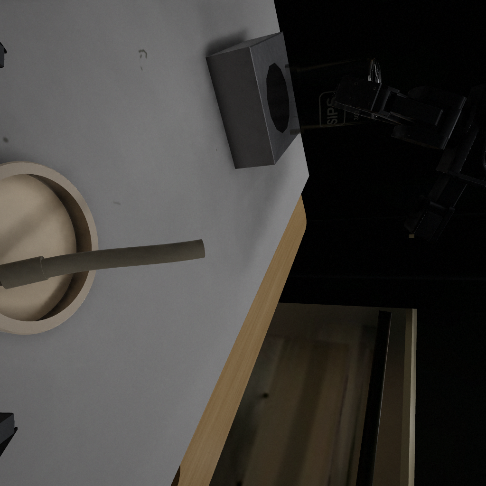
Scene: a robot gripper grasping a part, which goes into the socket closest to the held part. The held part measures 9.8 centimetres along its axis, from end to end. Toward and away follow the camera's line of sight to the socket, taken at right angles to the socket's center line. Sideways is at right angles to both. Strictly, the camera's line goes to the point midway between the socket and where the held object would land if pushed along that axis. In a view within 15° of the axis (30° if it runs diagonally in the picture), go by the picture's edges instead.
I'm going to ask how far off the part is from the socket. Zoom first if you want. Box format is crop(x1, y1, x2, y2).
crop(230, 20, 370, 160)
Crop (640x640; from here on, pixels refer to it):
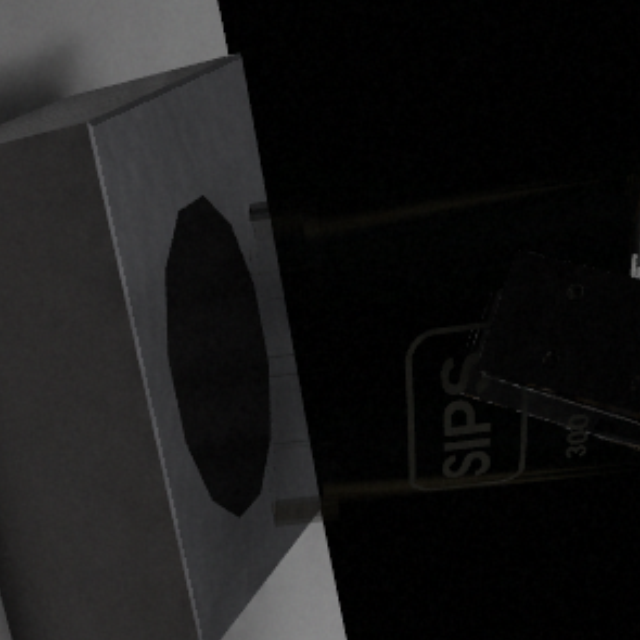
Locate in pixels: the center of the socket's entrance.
(221, 360)
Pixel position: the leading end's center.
(262, 368)
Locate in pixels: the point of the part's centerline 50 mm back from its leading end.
(466, 342)
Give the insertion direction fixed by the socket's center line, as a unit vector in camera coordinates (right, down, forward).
[-0.90, 0.02, 0.43]
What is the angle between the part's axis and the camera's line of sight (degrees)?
88 degrees
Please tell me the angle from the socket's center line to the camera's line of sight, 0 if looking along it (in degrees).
71 degrees
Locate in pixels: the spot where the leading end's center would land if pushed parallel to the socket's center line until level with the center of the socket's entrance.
(221, 376)
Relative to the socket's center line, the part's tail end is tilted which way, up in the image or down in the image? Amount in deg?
Down, 3 degrees
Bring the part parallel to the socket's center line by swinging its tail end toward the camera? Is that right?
Yes
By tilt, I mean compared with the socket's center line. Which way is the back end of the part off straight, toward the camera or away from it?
Away from the camera, by 16°.
